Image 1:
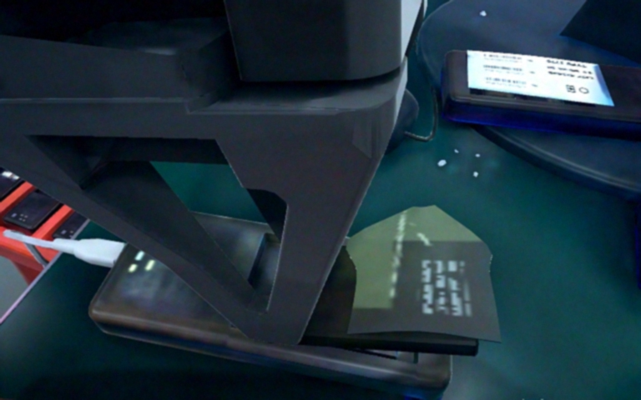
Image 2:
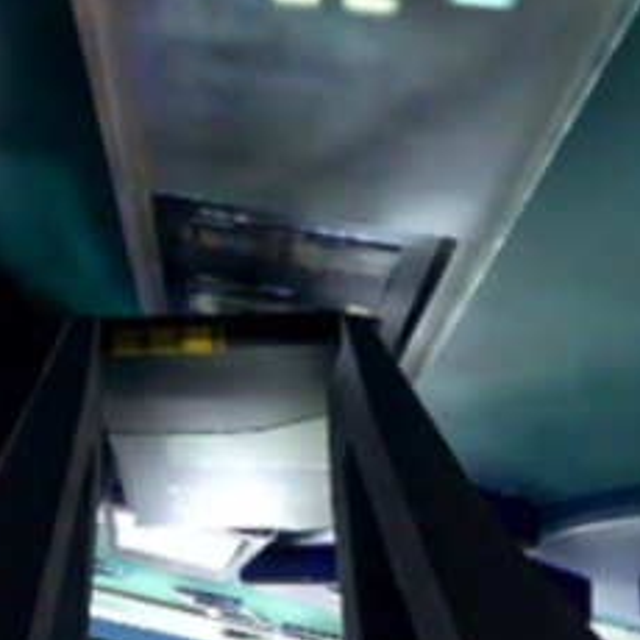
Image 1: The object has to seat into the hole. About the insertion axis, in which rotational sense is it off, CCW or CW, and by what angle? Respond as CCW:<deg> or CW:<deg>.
CCW:2
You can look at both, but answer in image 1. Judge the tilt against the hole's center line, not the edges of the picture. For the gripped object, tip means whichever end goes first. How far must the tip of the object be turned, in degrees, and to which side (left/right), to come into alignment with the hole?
11 degrees, left
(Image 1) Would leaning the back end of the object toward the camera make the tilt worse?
No
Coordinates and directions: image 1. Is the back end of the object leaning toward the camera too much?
No
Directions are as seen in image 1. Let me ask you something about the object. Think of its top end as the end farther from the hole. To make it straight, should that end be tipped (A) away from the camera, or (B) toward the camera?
B
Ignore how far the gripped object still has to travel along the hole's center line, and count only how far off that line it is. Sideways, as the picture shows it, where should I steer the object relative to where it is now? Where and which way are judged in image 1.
Further left
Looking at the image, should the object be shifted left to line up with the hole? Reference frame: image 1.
Yes
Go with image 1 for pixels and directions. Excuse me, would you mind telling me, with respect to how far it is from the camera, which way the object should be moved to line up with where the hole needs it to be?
Farther from the camera
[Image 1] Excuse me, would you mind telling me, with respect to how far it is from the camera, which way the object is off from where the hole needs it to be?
Too near the camera
